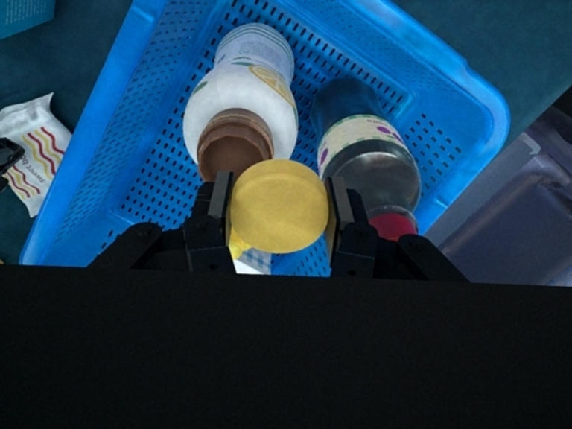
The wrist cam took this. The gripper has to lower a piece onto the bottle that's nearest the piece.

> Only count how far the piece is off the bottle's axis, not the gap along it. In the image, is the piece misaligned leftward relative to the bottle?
No

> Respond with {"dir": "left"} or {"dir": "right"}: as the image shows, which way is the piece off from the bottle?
{"dir": "right"}

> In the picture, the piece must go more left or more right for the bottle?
More left

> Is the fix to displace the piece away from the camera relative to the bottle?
Yes

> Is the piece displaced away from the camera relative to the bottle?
No

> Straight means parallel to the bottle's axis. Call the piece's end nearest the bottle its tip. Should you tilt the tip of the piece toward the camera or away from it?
away

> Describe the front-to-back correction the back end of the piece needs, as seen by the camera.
Leaning toward the camera

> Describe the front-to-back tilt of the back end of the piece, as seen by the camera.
Leaning away from the camera
